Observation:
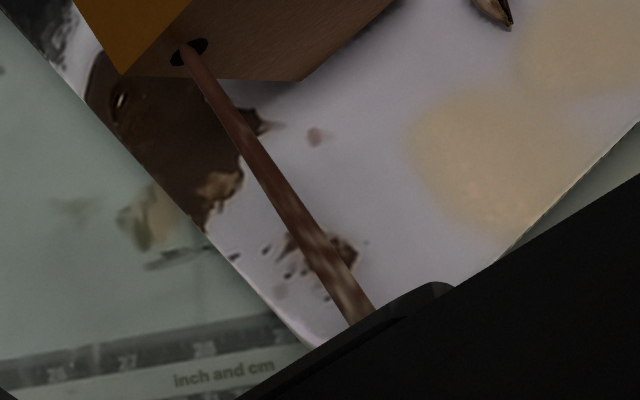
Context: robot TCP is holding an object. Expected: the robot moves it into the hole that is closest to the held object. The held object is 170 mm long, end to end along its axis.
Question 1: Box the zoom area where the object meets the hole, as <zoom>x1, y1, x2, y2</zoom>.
<zoom>70, 0, 290, 220</zoom>
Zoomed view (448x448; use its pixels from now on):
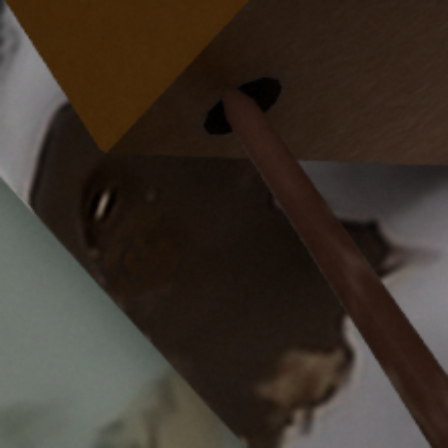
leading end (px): (229, 92)
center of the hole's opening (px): (243, 106)
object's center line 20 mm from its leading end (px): (348, 273)
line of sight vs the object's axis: 70 degrees
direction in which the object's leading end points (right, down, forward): [-0.55, -0.83, 0.07]
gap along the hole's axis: 0.8 mm
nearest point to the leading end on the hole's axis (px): (247, 113)

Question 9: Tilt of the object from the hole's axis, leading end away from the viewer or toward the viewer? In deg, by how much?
4 degrees toward

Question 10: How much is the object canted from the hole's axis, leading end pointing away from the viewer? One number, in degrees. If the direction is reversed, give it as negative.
-4

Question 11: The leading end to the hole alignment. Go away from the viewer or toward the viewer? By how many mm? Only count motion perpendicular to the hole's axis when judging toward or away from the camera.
5.9 mm away

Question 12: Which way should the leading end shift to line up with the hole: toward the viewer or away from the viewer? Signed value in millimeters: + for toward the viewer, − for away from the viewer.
-5.9
